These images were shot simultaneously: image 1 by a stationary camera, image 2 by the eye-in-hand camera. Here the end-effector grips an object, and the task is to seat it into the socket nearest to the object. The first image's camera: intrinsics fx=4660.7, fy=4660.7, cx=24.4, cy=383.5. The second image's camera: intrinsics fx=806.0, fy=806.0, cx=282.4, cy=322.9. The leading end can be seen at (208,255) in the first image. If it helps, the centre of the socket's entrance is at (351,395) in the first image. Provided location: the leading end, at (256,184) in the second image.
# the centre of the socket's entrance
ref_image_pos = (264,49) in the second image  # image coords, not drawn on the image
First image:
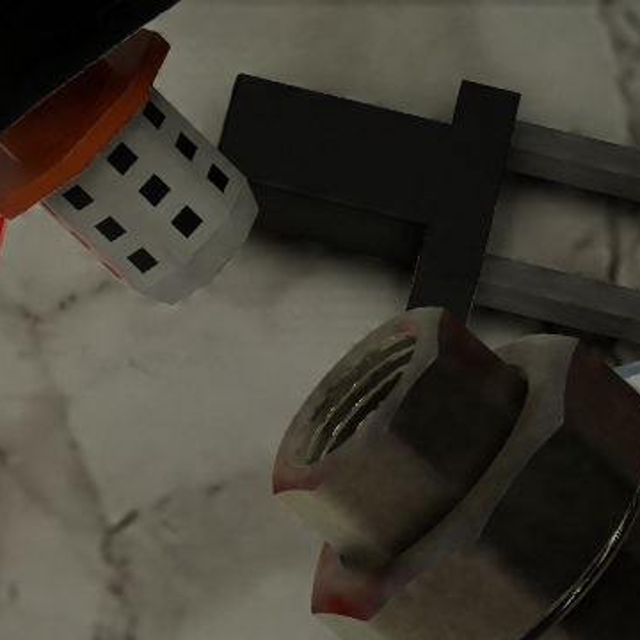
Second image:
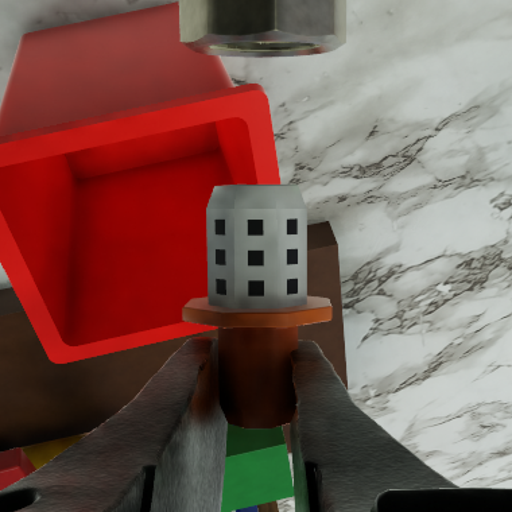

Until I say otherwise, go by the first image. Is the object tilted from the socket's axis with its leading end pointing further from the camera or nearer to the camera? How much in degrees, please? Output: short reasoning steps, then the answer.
If it were straight, the object would be seen about 75° from end-on
It's seen about 73° from end-on
Its tail end leans 75 - 73 = 2° nearer to the camera, so its leading end points further from the camera
So: 2° further

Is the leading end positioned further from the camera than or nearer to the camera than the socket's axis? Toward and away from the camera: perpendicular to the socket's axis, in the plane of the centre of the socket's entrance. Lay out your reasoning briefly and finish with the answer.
The first image: leading end at (208,255), socket at (351,395)
The second image: leading end at (256,184), socket at (264,49)
Let g be the gap along the axis, d the offset away from the first image's camera, and s the offset downward in the first image
s ≈ -1.2 mm
In the first image it looks 21.7 mm out along the axis: 0.95 g + 0.3 d = 21.7
In the second image it looks -1.7 mm across the axis (right is positive): -0.76 d + 0.65 s = -1.7
Solving: g = 22.5 mm, d = 1.2 mm
So: further
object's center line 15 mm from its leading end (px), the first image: (113,163)
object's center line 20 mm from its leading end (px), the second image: (258,299)
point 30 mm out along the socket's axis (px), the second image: (267,229)
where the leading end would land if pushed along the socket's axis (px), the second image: (254,49)
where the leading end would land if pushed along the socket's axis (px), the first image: (355,385)
